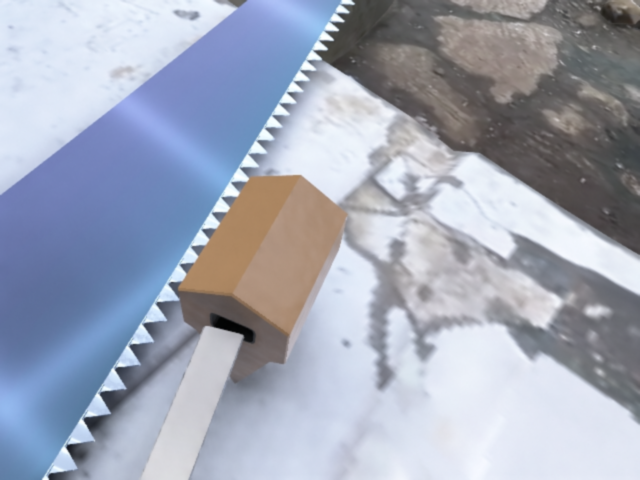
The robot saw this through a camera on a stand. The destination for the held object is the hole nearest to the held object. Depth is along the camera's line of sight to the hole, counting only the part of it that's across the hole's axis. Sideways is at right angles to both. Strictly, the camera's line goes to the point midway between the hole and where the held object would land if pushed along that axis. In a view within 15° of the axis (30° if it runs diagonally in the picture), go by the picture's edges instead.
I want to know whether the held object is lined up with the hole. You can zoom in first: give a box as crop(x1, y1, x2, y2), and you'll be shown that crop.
crop(140, 240, 360, 460)
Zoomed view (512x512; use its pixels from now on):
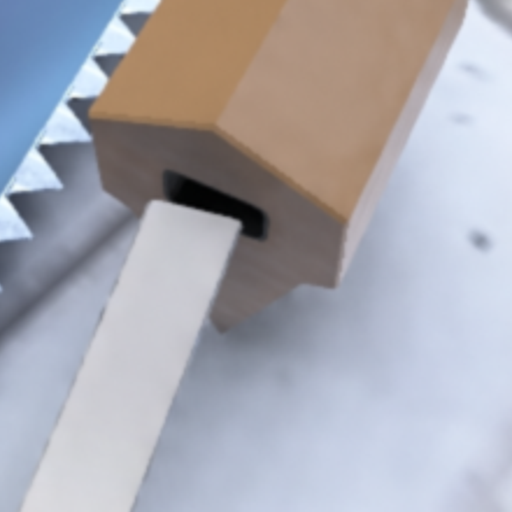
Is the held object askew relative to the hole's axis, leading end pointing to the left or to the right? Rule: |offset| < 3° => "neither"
left
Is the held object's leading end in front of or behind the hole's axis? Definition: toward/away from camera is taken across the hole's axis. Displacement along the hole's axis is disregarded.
in front
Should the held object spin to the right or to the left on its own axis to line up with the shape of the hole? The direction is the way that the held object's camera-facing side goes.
left
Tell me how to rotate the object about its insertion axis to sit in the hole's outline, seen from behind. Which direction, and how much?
Counterclockwise, 8.1 degrees
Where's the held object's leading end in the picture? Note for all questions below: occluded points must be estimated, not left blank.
(195, 215)
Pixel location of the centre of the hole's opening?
(215, 206)
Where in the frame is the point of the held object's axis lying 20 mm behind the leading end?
(120, 404)
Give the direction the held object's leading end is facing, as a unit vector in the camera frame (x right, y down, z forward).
[0.26, -0.80, 0.54]
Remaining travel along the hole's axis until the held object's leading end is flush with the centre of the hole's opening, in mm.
4.5 mm
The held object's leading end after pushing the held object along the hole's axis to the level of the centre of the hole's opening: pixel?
(215, 180)
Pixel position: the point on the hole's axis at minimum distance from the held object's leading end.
(196, 241)
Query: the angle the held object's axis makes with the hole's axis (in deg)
7.3°
